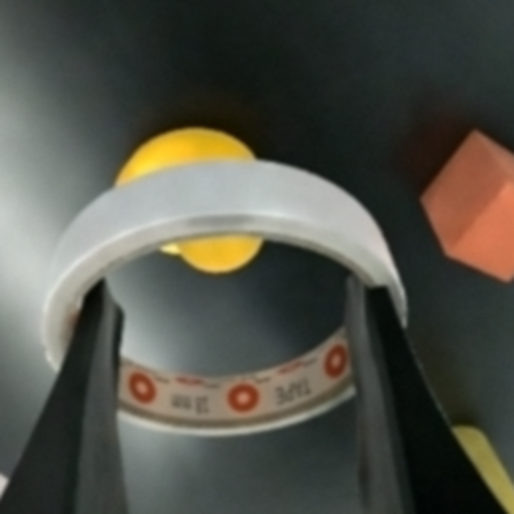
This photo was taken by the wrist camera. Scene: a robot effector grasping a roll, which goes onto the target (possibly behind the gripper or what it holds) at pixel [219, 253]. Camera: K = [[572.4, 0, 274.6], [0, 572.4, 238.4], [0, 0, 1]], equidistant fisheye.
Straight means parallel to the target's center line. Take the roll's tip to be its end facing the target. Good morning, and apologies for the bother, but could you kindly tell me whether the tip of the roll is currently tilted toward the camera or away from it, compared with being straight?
Toward
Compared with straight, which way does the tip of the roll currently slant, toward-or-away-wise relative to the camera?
Toward the camera
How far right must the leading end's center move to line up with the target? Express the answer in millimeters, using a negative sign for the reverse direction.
0.2
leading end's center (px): [222, 296]
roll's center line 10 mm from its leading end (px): [224, 326]
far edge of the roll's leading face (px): [230, 385]
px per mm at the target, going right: 3.5
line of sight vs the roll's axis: 50 degrees
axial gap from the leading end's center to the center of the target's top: 17.8 mm
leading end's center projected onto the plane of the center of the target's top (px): [218, 252]
